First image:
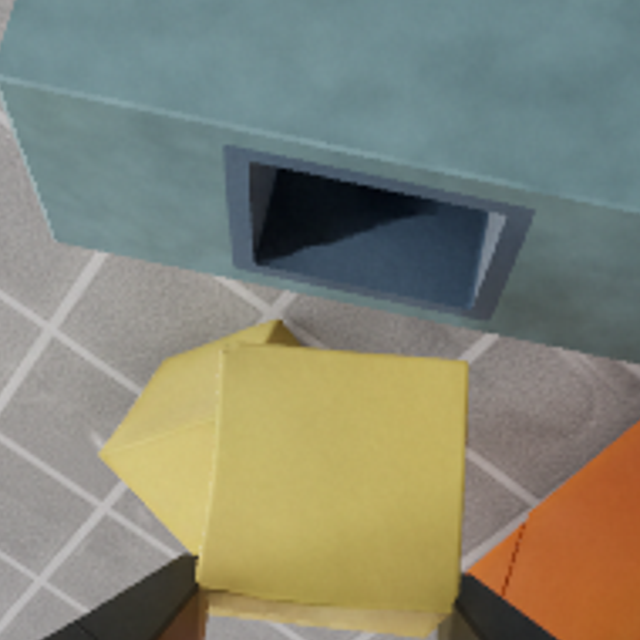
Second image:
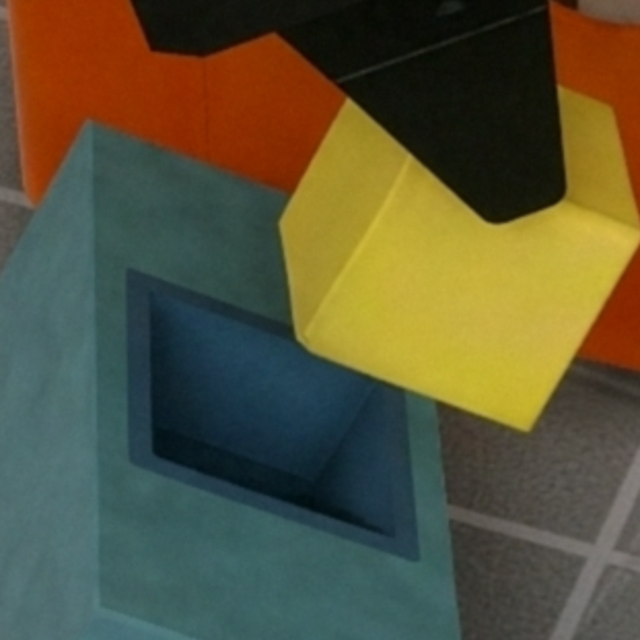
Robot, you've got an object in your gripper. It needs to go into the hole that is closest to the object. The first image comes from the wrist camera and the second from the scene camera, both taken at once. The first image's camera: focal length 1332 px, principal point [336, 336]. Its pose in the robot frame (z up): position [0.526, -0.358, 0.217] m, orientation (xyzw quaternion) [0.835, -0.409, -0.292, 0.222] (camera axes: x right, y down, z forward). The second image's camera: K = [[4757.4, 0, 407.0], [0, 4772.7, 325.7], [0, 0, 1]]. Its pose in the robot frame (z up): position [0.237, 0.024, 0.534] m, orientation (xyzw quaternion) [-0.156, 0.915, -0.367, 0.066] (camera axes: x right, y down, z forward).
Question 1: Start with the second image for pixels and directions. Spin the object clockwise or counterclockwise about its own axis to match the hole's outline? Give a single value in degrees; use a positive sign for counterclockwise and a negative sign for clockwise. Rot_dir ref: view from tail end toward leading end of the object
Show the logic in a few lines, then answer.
Across its leading end, its midline runs from [284, 284] to [514, 371]
Matched to the hole, that would run from [285, 286] to [514, 369]
So it's rolled about 2° clockwise
=> 2

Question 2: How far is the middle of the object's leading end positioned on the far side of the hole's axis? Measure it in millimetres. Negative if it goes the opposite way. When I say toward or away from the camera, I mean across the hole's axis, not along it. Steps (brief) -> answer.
The second image: leading end at [400, 328], hole at [270, 413]
The first image: leading end at [337, 386], hole at [369, 241]
Let g be the gap along the axis, d the offset away from the second image's camera, and s the offset to the right in the second image
s ≈ 8.9 mm
In the second image it looks 18.7 mm out along the axis: 0.84 g + 0.55 d = 18.7
In the first image it looks 0.1 mm across the axis (right is positive): 0.94 d - 0.34 s = 0.1
Solving: g = 20.1 mm, d = 3.3 mm
=> 3.3

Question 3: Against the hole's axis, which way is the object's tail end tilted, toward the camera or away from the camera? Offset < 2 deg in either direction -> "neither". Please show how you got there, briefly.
If it were straight, the object would be seen about 59° from end-on
It's seen about 66° from end-on
Its tail end leans 66 - 59 = 7° away from the camera, so its leading end points toward the camera
=> away

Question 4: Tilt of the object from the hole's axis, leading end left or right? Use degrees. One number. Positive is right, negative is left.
3

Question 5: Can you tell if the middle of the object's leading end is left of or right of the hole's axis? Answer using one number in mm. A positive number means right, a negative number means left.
8.9

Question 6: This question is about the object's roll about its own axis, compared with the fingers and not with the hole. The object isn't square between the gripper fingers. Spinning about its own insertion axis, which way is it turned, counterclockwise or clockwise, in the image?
clockwise

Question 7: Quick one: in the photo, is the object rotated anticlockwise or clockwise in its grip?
It's rotated clockwise in its grip.
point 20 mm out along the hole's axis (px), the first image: [341, 365]
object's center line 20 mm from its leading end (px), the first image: [329, 517]
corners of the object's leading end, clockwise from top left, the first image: [220, 338], [471, 358], [436, 427], [222, 410]
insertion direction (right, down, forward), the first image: [0.20, -0.92, 0.34]
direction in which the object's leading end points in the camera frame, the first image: [0.06, -0.94, 0.35]
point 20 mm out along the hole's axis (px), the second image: [336, 305]
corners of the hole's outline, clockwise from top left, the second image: [147, 288], [381, 373], [397, 541], [152, 455]
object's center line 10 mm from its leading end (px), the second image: [433, 267]
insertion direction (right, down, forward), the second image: [-0.45, 0.72, 0.52]
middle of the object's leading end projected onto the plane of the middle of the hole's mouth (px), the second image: [333, 436]
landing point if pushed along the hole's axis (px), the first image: [364, 266]
